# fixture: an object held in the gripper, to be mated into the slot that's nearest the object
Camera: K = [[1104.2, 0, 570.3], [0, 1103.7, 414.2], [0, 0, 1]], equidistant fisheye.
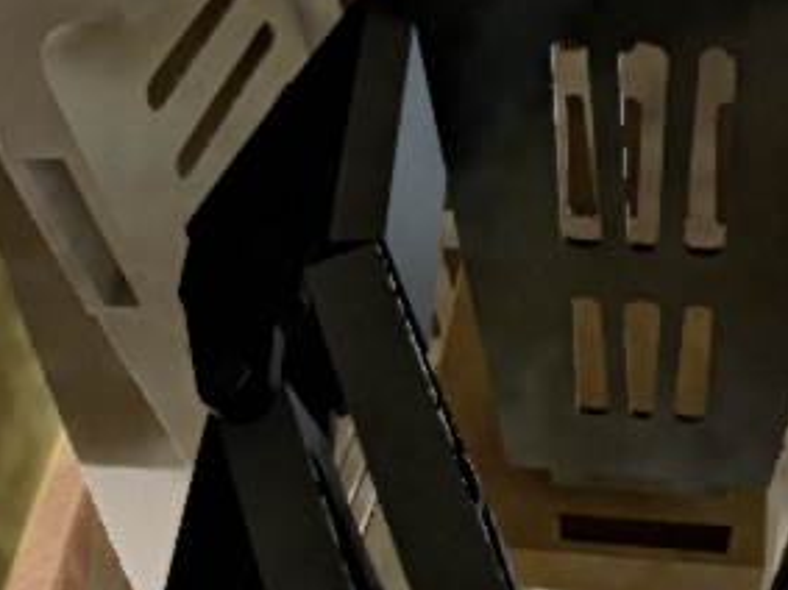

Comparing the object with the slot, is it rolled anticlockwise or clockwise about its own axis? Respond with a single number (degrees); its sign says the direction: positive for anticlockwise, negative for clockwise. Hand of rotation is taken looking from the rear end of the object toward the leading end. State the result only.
-1

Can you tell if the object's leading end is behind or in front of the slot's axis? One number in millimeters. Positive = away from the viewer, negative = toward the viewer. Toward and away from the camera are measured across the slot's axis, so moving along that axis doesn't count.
+5

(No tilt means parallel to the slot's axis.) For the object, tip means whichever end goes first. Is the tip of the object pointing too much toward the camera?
No

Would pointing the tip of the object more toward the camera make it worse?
No

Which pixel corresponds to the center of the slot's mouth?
[643, 533]

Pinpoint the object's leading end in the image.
[642, 479]

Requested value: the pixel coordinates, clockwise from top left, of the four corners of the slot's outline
[558, 513], [731, 526], [730, 553], [554, 539]

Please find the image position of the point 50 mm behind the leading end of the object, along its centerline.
[644, 357]

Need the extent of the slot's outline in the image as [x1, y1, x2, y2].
[554, 513, 731, 553]

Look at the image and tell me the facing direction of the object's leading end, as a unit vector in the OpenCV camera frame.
[0.05, 0.48, 0.88]

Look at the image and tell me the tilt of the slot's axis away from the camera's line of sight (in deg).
27°

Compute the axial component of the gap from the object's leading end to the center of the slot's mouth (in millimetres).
16 mm

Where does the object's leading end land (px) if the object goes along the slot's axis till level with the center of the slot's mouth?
[642, 513]

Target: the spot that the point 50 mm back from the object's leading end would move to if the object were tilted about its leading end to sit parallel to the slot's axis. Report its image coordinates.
[644, 339]
